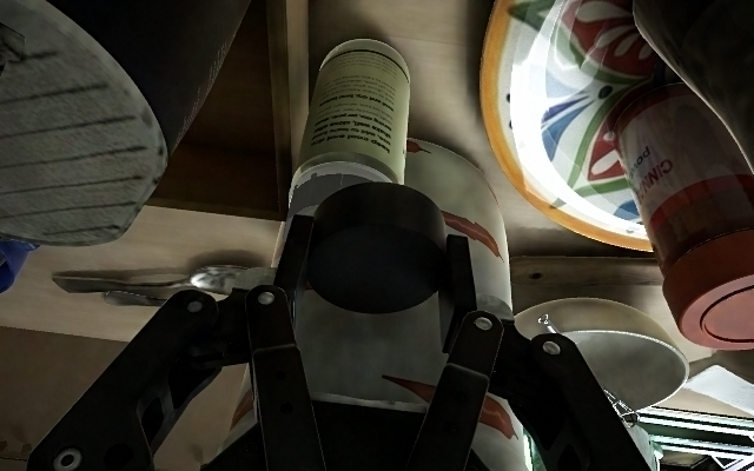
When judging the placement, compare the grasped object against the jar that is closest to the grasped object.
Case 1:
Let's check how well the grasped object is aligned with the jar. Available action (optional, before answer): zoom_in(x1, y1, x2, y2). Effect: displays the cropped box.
zoom_in(220, 60, 550, 390)
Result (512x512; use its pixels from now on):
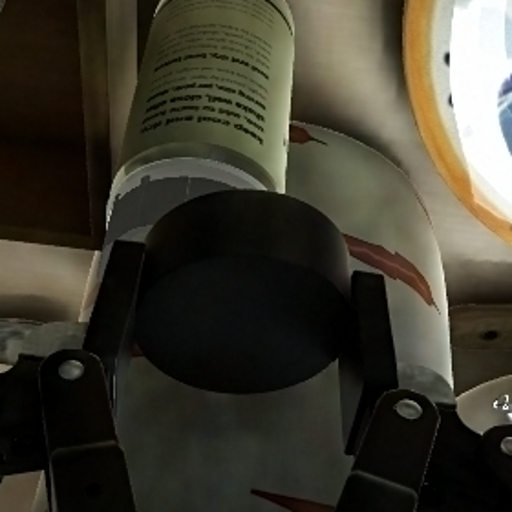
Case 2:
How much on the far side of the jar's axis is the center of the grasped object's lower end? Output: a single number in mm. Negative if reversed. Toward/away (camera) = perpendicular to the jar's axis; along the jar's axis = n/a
-12
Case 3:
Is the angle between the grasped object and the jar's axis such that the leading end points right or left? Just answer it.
Left
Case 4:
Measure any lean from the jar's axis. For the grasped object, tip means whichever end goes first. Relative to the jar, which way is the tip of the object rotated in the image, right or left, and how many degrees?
Left, 3 degrees
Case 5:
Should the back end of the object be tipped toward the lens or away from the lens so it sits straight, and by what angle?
Away from the lens, 3°
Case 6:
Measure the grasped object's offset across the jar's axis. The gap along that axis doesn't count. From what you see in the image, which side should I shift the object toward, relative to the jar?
The left
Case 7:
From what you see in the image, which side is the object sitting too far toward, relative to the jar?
The right
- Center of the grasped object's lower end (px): (244, 267)
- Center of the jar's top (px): (185, 283)
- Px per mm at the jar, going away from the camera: 2.5
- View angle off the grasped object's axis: 46°
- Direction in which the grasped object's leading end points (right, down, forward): [0.03, -0.73, 0.68]
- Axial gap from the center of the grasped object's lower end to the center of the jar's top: 2 mm
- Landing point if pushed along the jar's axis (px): (244, 260)
